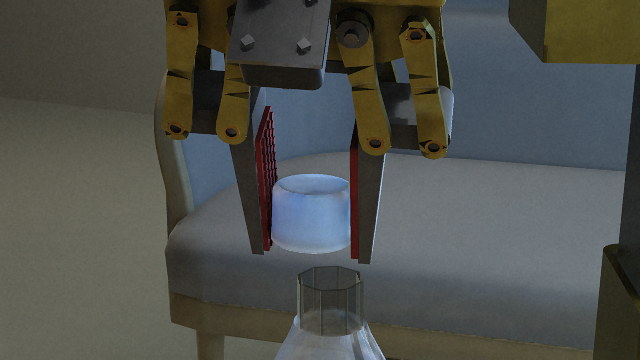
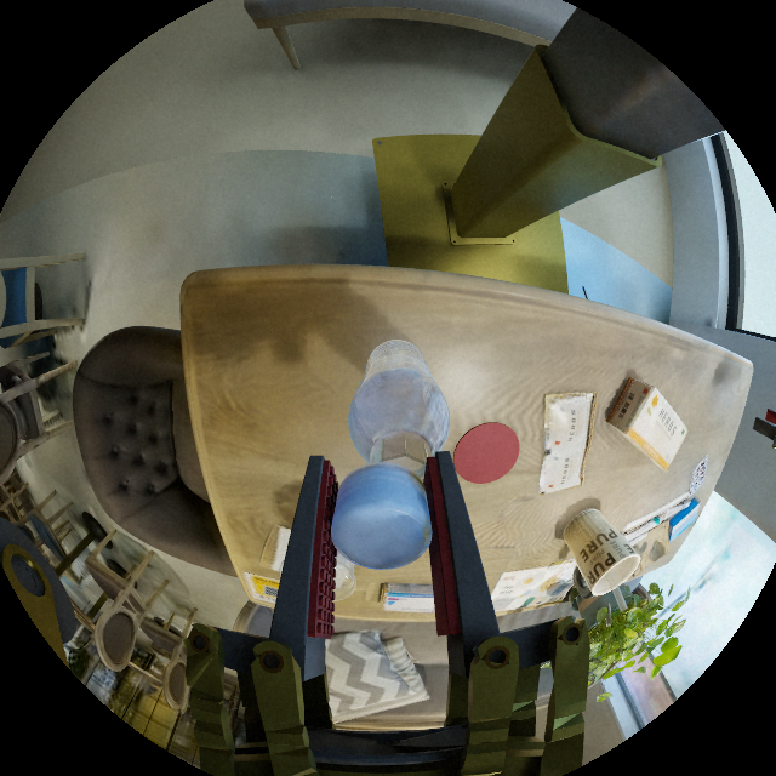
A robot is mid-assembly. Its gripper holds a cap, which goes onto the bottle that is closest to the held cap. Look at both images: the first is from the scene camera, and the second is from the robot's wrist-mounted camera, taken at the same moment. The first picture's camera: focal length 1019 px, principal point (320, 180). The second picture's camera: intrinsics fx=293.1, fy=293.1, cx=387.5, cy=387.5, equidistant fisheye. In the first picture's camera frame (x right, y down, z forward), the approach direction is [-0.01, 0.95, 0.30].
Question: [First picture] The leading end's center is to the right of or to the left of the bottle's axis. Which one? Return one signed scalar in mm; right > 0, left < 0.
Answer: -7.0
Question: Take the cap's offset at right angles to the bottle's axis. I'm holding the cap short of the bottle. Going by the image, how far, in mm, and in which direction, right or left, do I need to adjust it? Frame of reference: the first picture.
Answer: 7.0 mm, right
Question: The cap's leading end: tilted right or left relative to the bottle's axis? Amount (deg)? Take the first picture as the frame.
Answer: left, 1 degree
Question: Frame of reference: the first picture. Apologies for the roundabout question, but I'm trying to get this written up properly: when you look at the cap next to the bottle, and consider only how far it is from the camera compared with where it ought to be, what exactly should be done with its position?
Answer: Move it closer to the camera
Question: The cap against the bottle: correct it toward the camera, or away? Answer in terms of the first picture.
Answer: toward the camera
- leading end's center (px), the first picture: (312, 239)
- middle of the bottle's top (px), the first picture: (330, 277)
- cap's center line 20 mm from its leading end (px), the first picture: (313, 190)
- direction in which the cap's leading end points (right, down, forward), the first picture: [-0.02, 0.95, 0.30]
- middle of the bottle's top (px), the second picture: (401, 481)
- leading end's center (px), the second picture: (382, 497)
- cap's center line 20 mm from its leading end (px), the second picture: (381, 536)
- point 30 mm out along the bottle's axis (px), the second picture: (404, 532)
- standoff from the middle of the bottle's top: 14.4 mm
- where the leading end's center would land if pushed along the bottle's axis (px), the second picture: (383, 476)
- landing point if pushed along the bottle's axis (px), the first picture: (312, 274)
